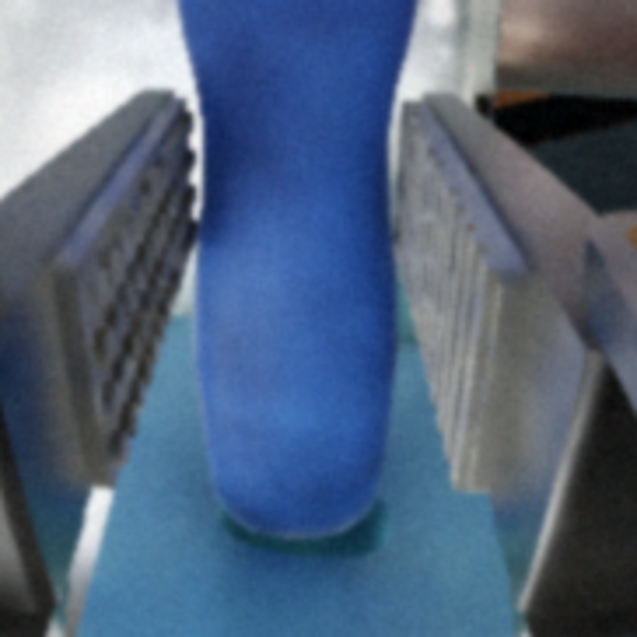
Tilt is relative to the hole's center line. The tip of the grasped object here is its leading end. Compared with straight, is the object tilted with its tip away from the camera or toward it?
It's tilted with its tip away from the camera.
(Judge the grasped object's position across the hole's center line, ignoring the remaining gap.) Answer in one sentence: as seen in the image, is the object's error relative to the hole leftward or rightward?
Its error is leftward.
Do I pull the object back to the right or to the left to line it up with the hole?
right
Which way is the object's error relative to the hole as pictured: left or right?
Left
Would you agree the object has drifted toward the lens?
Yes
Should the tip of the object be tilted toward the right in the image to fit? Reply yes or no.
no
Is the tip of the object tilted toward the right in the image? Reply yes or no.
yes
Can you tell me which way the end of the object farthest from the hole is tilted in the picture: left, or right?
Left
